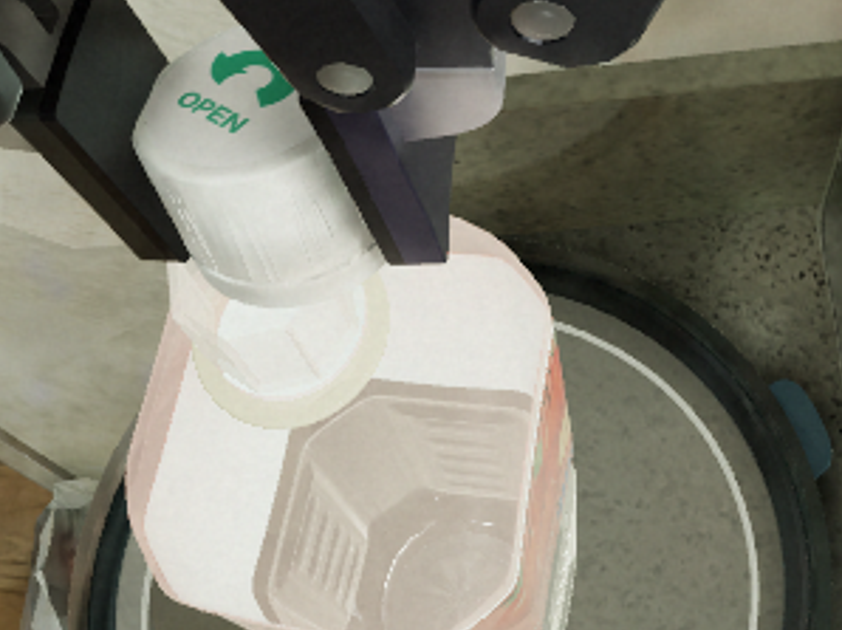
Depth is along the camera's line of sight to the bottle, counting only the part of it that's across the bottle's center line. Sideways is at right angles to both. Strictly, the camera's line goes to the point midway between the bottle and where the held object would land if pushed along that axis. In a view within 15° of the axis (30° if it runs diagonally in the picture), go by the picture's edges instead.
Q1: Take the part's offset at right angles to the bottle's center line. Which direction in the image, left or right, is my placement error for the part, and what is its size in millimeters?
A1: Right, 10.2 mm
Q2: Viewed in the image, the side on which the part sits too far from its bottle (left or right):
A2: Right
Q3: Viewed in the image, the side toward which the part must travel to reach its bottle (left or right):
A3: Left
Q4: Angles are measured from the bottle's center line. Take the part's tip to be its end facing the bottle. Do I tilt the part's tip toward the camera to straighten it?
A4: No.
